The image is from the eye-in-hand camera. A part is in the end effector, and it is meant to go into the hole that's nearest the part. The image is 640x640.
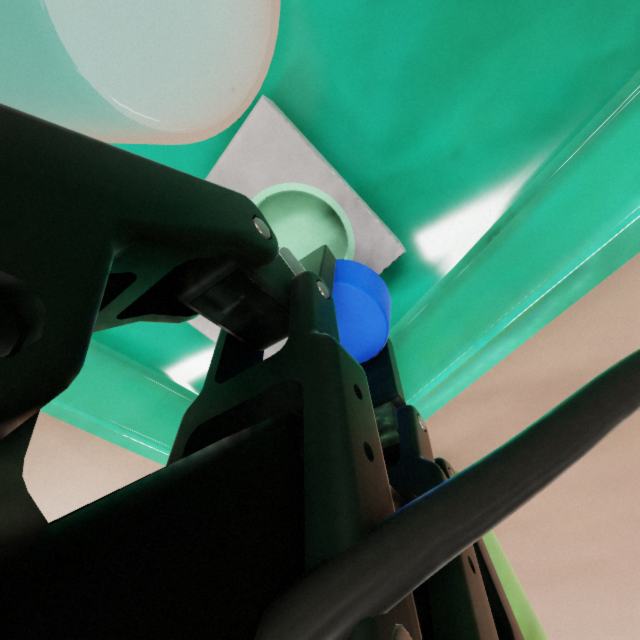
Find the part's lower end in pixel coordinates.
(342, 303)
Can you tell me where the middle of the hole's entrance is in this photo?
(294, 247)
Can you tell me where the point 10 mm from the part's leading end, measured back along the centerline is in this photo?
(338, 317)
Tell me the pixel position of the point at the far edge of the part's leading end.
(333, 338)
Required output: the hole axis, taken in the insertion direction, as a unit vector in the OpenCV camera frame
[0.08, -0.49, 0.87]
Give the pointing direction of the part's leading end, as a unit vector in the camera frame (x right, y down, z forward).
[0.22, -0.56, 0.80]
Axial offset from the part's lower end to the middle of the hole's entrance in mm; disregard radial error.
5 mm
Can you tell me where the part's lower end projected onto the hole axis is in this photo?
(292, 251)
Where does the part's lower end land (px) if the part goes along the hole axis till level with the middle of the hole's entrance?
(342, 298)
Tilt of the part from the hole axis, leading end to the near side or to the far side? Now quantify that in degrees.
8° to the near side
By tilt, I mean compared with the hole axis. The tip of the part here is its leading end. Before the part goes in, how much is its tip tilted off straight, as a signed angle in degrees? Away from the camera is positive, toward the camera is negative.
-8°
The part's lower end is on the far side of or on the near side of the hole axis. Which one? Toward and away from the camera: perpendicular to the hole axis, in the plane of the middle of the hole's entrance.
Far side
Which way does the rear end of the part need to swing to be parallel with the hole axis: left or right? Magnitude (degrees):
7° right
